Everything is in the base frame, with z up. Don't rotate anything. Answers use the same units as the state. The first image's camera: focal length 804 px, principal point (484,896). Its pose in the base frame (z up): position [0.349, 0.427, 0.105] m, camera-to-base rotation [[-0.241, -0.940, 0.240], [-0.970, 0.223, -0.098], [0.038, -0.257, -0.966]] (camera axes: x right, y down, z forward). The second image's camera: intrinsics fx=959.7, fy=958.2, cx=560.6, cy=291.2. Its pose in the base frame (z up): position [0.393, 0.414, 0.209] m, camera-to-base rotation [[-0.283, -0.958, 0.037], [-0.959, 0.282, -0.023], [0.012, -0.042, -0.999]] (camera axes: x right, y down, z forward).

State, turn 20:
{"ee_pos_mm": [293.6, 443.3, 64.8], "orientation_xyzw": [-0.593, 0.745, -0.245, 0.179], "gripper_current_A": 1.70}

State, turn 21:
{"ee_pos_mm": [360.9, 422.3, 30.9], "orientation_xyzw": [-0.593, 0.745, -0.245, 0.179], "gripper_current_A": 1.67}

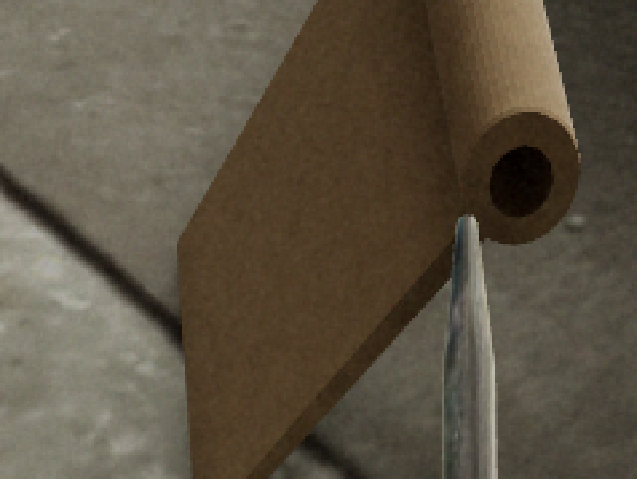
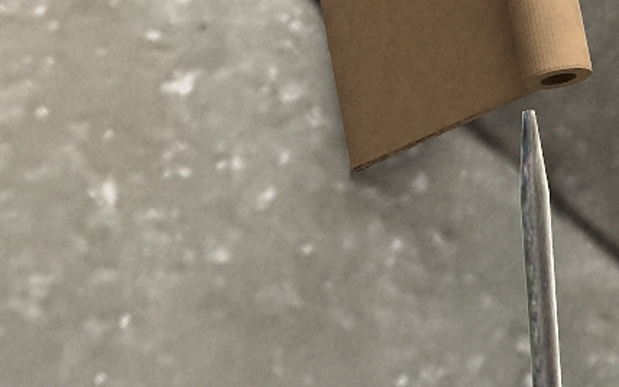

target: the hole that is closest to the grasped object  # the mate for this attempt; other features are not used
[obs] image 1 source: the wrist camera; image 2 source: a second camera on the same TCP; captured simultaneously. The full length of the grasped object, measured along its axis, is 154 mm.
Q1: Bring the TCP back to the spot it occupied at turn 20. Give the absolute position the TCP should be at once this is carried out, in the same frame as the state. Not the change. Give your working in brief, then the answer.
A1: Now at [360.9, 422.3, 30.9]
Move by [-67.3, 21.0, 33.9]
x: 360.9 - 67.3 = 293.6
y: 422.3 + 21.0 = 443.3
z: 30.9 + 33.9 = 64.8
Final answer: [293.6, 443.3, 64.8]

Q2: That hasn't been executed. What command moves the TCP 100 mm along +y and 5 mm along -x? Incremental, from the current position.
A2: [-5.0, 100.0, 0.0]

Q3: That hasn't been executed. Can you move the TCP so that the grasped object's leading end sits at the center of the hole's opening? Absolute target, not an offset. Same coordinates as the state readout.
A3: [364.7, 415.9, 31.2]
